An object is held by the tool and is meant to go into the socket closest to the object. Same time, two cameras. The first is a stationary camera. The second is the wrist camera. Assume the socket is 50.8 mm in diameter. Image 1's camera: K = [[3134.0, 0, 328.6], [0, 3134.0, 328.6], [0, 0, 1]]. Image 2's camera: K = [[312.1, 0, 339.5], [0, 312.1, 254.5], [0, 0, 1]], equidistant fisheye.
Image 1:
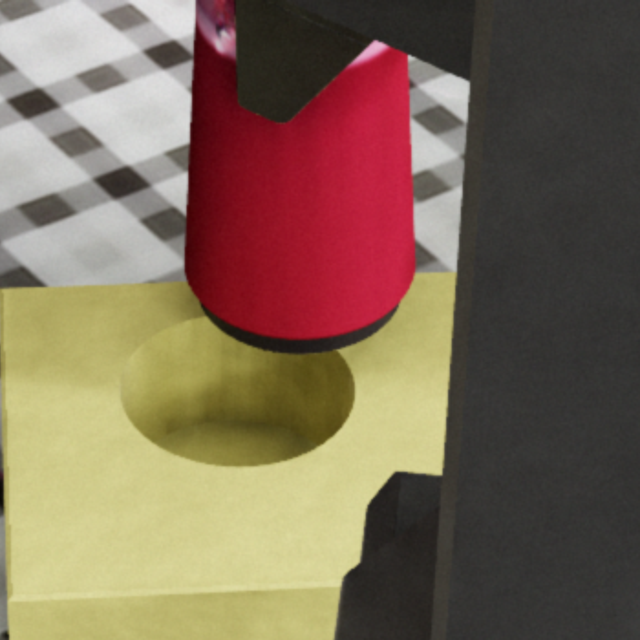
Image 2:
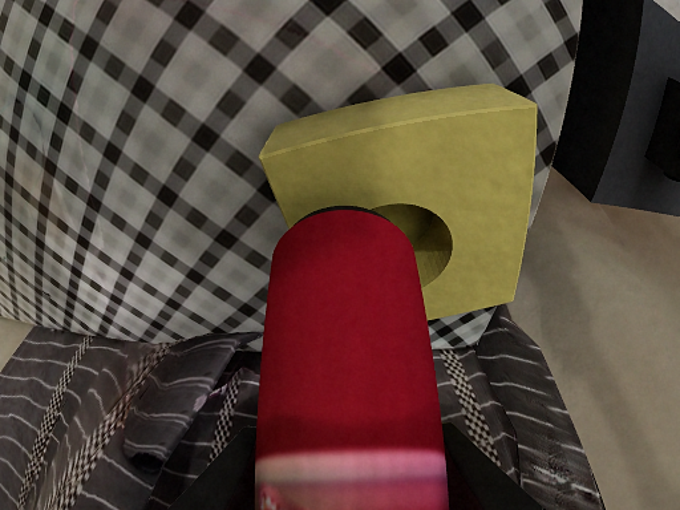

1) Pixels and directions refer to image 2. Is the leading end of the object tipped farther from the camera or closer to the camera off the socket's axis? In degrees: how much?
Closer, 1.4 degrees
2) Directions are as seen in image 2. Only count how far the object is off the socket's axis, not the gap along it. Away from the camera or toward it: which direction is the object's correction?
Away from the camera.
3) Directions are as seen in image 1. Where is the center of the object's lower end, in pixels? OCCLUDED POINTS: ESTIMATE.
(299, 291)
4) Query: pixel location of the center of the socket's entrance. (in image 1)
(237, 388)
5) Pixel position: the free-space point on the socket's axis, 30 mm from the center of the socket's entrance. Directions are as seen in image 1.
(239, 279)
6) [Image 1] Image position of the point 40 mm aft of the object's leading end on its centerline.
(300, 143)
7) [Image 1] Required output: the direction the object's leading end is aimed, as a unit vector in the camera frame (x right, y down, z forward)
[-0.01, 0.77, 0.64]
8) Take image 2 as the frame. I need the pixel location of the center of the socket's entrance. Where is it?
(394, 255)
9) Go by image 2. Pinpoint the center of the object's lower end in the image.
(343, 255)
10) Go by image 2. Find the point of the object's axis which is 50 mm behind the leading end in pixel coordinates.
(347, 383)
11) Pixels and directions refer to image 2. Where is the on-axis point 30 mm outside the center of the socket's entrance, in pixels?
(405, 311)
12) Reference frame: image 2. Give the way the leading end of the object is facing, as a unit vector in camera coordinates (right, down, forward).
[-0.02, -0.67, 0.75]
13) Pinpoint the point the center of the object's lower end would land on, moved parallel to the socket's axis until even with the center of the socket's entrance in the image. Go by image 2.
(342, 237)
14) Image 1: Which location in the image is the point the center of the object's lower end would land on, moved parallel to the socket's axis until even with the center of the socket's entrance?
(298, 331)
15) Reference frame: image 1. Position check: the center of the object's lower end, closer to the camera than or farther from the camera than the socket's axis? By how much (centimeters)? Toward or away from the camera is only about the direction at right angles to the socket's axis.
Farther, 2.0 cm
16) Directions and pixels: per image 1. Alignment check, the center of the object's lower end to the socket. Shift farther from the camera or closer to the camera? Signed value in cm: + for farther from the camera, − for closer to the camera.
-2.0
